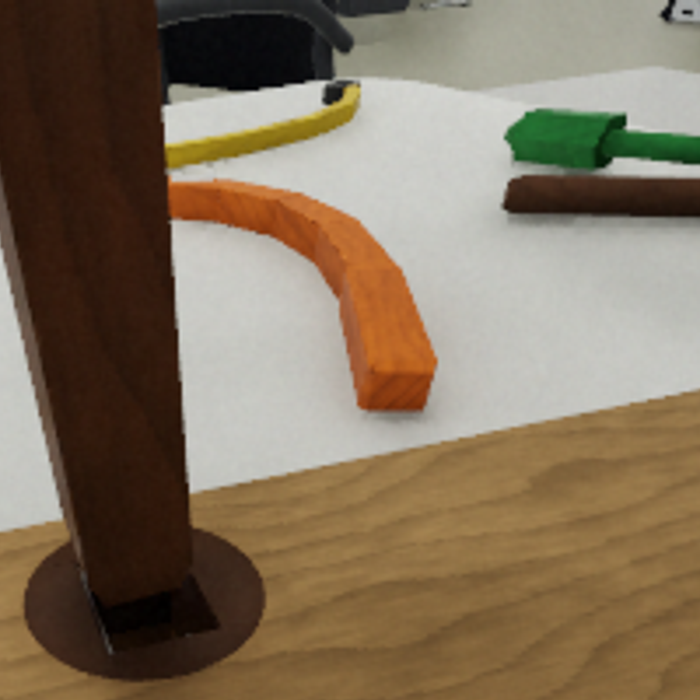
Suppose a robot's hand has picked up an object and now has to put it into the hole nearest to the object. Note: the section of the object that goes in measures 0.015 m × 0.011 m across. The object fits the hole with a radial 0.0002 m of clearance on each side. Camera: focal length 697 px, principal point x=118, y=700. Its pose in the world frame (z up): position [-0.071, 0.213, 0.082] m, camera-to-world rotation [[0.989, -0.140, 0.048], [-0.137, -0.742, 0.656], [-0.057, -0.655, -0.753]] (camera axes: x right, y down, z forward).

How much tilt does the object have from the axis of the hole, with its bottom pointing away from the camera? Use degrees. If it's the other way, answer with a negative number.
-0.1

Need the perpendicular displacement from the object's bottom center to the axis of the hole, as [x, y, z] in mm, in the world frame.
[1.5, -0.4, 0.0]

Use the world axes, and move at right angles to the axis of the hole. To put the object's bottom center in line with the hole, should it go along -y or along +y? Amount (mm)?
-y, 0.4 mm

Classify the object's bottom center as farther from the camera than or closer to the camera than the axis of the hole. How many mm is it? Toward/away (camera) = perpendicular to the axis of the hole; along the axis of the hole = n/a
farther, 0.2 mm

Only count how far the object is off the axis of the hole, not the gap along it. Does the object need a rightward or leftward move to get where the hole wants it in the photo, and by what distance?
Rightward, 1.5 mm

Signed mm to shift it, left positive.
-1.5 mm

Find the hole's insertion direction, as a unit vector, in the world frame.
[0.00, 0.00, -1.00]

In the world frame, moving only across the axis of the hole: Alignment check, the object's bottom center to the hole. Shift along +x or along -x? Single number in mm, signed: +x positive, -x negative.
1.5

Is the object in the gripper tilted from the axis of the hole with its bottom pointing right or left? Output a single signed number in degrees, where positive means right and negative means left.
4.5

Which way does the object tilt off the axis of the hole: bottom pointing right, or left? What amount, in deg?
right, 4.5°

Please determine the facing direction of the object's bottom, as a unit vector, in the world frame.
[0.08, -0.01, -1.00]

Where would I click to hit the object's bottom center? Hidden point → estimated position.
x=128, y=564

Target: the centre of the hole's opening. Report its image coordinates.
x=142, y=592

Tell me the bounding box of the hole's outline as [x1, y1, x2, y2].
[78, 543, 214, 649]

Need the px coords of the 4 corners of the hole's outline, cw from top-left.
x=78, y=562, x=171, y=543, x=214, y=626, x=109, y=649

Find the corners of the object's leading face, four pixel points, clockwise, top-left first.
x=74, y=541, x=151, y=521, x=187, y=589, x=101, y=613

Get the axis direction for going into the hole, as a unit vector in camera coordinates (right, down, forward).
[0.06, 0.66, 0.75]

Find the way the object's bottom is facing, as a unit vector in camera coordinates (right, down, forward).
[0.13, 0.65, 0.75]

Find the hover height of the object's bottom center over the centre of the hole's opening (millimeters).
4.0 mm

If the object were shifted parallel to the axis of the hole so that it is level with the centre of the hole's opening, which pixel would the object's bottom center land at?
x=129, y=592

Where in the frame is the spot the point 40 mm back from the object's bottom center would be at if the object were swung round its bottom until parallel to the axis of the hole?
x=101, y=98
